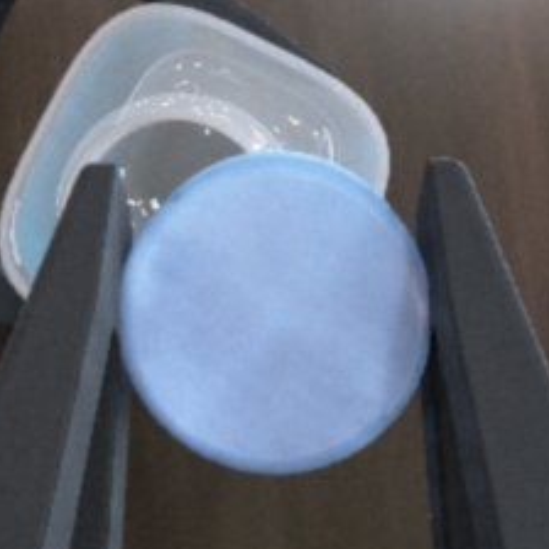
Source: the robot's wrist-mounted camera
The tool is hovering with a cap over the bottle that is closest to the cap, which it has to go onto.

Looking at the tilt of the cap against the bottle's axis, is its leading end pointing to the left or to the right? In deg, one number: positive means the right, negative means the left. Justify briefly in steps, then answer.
Leading end at [275, 292]
10 mm back along its center line: [274, 308]
If it were straight, that would be at [276, 307]
The difference has a component of 2.0 px to the left
At about 10.05 px/mm, that's 2.0 / 10.05 = 0.2 mm
Its rear end leans asin(0.2 / 10) = 1° that way, so its leading end points to the right
Answer: 1
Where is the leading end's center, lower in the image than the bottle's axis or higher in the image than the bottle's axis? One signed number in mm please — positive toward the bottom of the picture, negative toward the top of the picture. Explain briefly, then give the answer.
Leading end at [275, 292], bottle at [169, 227]
Gap along the axis ≈ 12.3 mm
Pushed straight on, it lands at [274, 276]
Its miss has a component of 49.0 px toward the bottom of the picture
Scale that way ≈ 8.53 px/mm
Offset = 49.0 / 8.53 = 5.7 mm
Answer: 5.7
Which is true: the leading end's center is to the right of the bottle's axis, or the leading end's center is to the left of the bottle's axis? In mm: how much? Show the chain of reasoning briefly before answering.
Leading end at [275, 292], bottle at [169, 227]
Gap along the axis ≈ 12.3 mm
Pushed straight on, it lands at [274, 276]
Its miss has a component of 105.3 px to the right
Scale that way ≈ 8.51 px/mm
Offset = 105.3 / 8.51 = 12.4 mm
Answer: 12.4 mm right
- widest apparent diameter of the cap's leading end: 287 px
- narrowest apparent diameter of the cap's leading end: 283 px
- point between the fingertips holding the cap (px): [272, 181]
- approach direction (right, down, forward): [0.01, 0.02, 1.00]
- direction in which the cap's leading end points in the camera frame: [0.03, 0.02, 1.00]
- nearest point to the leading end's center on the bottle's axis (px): [160, 239]
